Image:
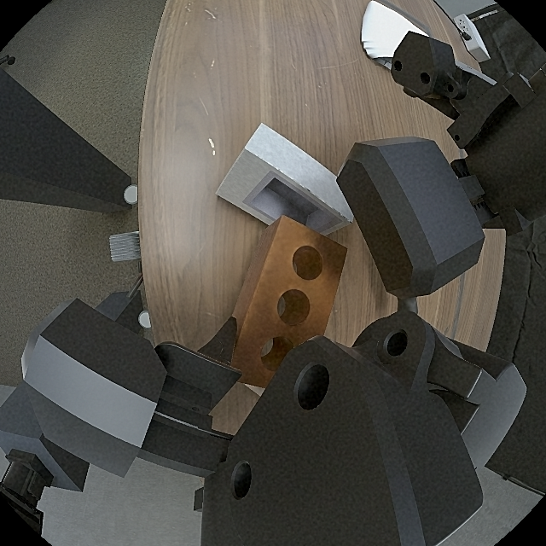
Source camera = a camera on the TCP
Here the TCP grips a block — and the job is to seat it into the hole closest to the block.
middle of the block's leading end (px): (303, 238)
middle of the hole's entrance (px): (290, 210)
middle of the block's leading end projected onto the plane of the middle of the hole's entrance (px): (310, 216)
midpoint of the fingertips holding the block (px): (264, 339)
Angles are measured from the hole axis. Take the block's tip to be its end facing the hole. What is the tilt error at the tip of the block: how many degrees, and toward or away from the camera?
9° toward the camera
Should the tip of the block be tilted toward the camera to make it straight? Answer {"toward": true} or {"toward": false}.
{"toward": false}
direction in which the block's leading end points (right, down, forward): [0.32, -0.92, 0.21]
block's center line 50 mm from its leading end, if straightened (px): (281, 306)
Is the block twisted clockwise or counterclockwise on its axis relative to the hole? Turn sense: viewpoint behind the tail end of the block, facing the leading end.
counterclockwise
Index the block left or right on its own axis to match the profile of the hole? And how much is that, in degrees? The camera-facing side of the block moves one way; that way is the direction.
right, 6°
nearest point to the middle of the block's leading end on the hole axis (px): (282, 231)
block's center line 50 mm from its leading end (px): (281, 308)
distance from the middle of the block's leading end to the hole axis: 15.5 mm
